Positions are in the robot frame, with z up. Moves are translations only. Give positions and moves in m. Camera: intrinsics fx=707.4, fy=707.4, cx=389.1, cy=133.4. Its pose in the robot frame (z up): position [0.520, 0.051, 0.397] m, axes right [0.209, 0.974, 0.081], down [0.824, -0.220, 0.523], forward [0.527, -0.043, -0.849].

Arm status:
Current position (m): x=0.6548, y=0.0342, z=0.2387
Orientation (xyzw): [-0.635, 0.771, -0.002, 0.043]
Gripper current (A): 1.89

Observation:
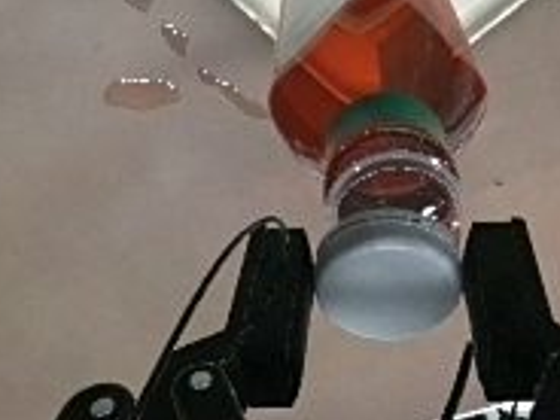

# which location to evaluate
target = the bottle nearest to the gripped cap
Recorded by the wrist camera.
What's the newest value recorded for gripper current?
1.89 A
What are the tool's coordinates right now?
x=0.6548, y=0.0342, z=0.2387
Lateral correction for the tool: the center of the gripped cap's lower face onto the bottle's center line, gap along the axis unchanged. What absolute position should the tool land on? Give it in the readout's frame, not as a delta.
x=0.6534, y=0.0381, z=0.2387
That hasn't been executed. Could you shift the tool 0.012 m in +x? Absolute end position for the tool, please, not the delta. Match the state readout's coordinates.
x=0.6668, y=0.0342, z=0.2387
